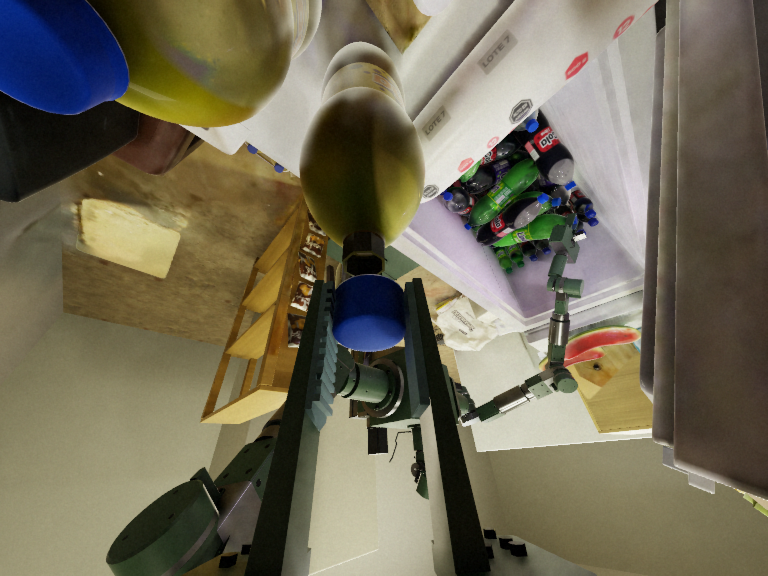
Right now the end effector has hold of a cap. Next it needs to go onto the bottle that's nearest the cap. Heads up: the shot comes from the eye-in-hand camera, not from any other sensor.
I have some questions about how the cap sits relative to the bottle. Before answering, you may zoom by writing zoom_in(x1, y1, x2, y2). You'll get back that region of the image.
zoom_in(260, 150, 480, 370)
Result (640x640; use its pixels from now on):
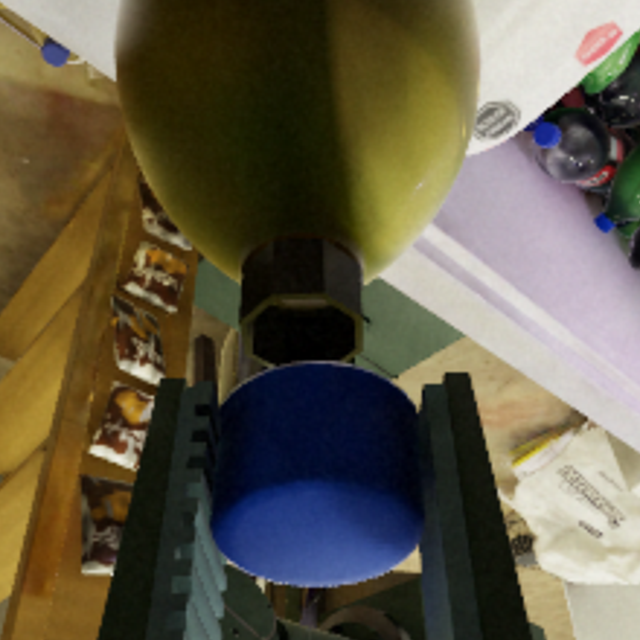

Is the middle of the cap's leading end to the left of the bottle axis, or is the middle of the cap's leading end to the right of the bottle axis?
Right

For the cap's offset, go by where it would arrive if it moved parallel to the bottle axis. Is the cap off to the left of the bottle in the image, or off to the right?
It's off to the right.

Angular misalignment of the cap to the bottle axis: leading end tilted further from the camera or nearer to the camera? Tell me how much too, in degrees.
Further, 6°

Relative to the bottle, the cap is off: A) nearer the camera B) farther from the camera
A

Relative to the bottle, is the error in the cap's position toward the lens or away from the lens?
Toward the lens

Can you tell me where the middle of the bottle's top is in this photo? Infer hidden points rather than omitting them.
(301, 337)

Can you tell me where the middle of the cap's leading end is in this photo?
(318, 435)

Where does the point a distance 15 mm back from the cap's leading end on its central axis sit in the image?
(318, 518)

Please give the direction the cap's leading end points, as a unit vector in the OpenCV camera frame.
[-0.04, -0.73, 0.68]

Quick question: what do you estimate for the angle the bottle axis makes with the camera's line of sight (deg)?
48°

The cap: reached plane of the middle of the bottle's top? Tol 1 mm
No

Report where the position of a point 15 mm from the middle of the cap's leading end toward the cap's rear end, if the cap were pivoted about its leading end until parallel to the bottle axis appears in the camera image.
(320, 524)

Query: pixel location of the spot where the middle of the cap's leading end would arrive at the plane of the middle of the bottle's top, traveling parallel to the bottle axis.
(315, 288)

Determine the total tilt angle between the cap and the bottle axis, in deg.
7°
